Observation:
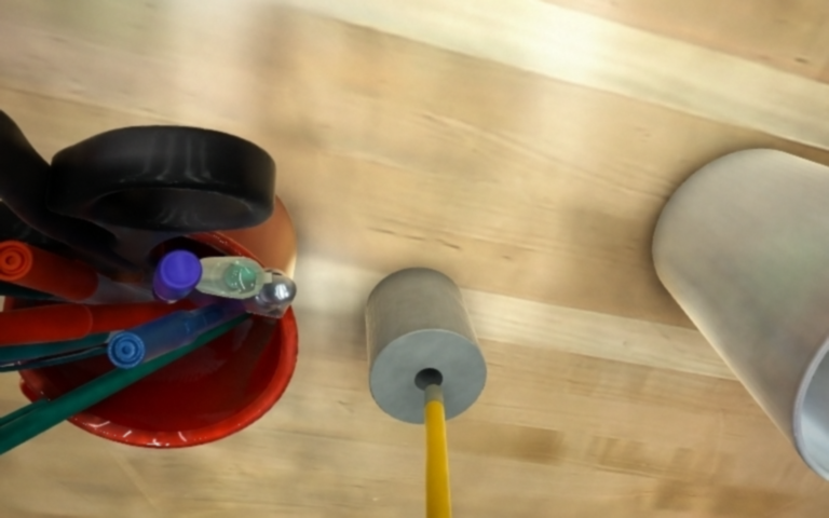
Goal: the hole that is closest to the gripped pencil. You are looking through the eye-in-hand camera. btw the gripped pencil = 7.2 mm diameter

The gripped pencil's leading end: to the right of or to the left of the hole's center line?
right

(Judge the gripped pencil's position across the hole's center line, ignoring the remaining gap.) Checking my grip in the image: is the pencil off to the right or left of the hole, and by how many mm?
Right, 1.1 mm

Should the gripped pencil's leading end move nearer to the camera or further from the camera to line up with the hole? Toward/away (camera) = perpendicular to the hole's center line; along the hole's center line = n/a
further

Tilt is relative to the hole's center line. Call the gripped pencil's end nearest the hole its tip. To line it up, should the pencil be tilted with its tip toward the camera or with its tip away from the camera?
Tilt it 12° with its tip toward the camera.

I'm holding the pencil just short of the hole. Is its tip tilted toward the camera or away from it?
Away from the camera.

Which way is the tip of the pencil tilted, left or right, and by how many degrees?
Right, 4 degrees

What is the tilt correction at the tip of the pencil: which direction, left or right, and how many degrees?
Left, 4°
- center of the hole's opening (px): (428, 379)
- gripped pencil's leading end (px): (433, 390)
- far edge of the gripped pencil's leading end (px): (434, 397)
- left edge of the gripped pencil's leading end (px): (425, 391)
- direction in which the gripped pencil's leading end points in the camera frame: [0.01, -0.27, 0.96]
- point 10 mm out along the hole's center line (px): (431, 395)
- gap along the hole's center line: 11.5 mm
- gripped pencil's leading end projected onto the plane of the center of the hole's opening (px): (429, 372)
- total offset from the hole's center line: 3.9 mm
